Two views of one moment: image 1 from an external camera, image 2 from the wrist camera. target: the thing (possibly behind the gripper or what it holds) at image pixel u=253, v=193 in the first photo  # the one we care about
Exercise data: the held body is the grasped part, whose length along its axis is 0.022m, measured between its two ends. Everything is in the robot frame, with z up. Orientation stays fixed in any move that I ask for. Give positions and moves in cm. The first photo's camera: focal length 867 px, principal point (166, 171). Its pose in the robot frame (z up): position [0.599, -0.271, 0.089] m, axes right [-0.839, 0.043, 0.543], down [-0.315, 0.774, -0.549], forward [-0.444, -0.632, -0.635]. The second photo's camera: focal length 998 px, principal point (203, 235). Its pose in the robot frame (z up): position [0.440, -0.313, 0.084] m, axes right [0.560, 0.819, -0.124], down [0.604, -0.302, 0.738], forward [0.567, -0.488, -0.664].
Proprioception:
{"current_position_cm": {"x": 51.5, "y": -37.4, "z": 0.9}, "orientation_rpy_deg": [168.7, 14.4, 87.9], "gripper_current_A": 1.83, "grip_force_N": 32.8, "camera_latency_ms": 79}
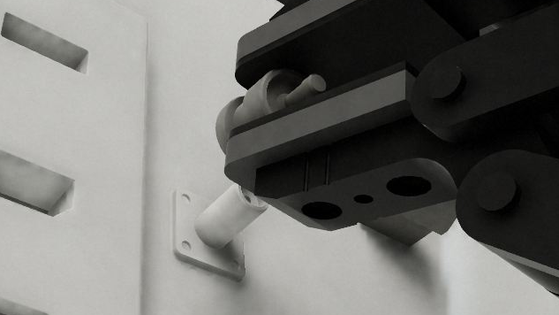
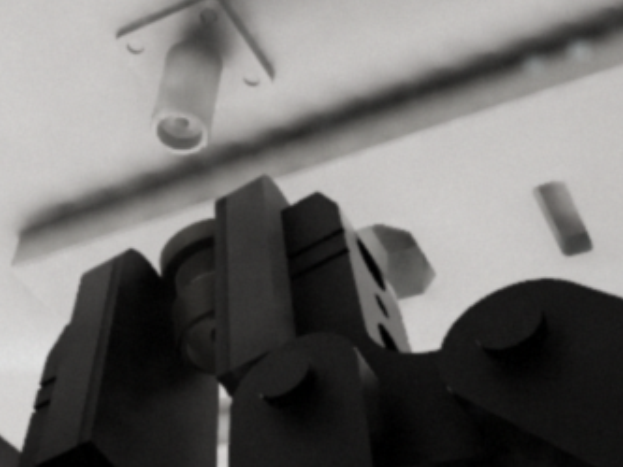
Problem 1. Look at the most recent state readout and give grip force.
32.8 N
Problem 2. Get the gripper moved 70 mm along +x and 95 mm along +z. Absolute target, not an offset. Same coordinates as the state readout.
{"x": 58.5, "y": -37.4, "z": 10.4}
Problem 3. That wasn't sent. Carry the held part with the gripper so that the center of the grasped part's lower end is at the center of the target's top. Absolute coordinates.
{"x": 50.4, "y": -37.4, "z": -0.4}
